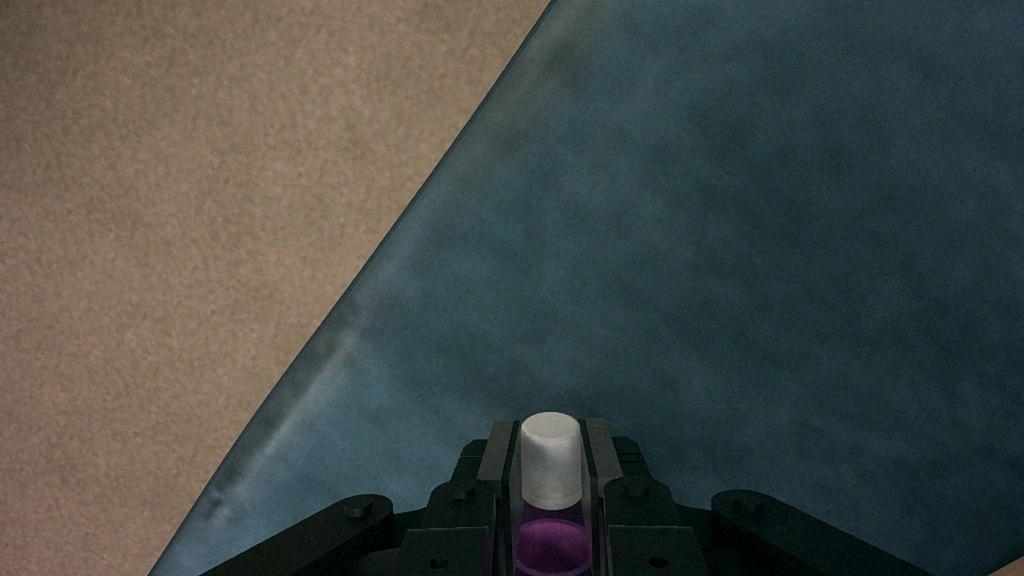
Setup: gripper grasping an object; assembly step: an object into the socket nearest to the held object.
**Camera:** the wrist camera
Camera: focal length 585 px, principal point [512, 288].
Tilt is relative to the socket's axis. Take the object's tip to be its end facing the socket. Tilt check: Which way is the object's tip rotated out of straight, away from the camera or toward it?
The tip is rotated 5° away from the camera.
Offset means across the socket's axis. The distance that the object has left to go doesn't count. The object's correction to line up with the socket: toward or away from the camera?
Toward
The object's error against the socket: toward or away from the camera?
Away
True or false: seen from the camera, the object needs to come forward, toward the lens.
True
